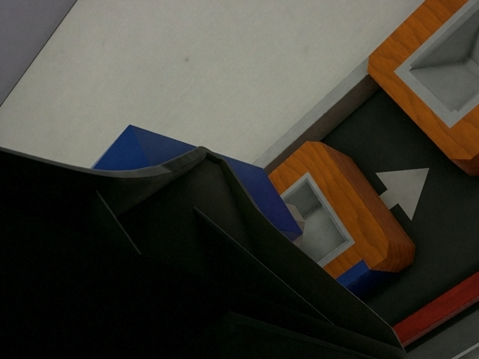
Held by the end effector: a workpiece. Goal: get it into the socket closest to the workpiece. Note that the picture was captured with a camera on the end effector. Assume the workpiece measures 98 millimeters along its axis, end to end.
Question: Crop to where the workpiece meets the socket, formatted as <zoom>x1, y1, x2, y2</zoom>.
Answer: <zoom>180, 139, 400, 359</zoom>
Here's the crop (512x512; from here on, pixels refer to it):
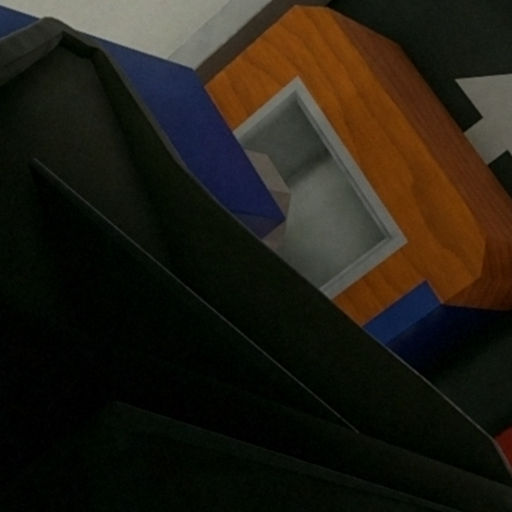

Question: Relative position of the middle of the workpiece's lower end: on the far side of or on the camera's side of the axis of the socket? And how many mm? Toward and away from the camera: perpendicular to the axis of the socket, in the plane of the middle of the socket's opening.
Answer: Camera's side, 2.4 mm

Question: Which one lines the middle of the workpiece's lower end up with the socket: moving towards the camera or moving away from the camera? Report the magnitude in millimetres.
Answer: Away, 2.4 mm

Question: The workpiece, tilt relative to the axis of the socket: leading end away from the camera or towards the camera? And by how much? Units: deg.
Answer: Away, 1 deg

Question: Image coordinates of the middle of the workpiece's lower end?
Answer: [237, 209]

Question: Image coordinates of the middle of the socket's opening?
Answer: [273, 217]

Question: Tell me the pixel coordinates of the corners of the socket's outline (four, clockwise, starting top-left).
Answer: [171, 199], [294, 93], [389, 238], [251, 343]

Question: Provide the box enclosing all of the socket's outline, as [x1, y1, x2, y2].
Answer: [171, 93, 389, 343]

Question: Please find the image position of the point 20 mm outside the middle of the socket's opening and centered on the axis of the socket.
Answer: [214, 205]

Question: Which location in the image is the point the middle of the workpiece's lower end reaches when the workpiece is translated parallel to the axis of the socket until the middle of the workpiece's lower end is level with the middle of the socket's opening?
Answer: [284, 218]
